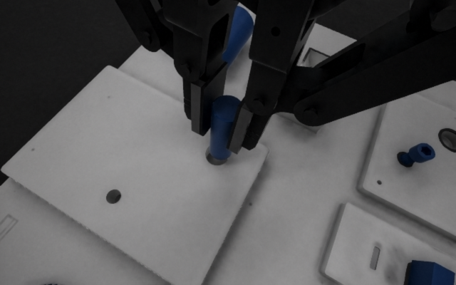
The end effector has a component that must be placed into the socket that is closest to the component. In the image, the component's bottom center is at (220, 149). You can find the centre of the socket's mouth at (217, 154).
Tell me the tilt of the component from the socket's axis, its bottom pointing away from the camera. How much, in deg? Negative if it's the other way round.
-2.9
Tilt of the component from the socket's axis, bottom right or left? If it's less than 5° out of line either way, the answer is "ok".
ok
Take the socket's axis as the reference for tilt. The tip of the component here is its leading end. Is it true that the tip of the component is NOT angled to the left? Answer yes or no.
no
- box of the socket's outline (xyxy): [205, 143, 229, 165]
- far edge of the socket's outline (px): (218, 143)
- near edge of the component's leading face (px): (220, 160)
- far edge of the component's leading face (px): (221, 139)
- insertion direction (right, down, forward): [-0.06, 0.40, 0.91]
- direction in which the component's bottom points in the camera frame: [-0.10, 0.44, 0.89]
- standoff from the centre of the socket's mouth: 7.9 mm
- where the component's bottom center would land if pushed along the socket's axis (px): (220, 153)
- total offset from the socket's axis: 2.3 mm
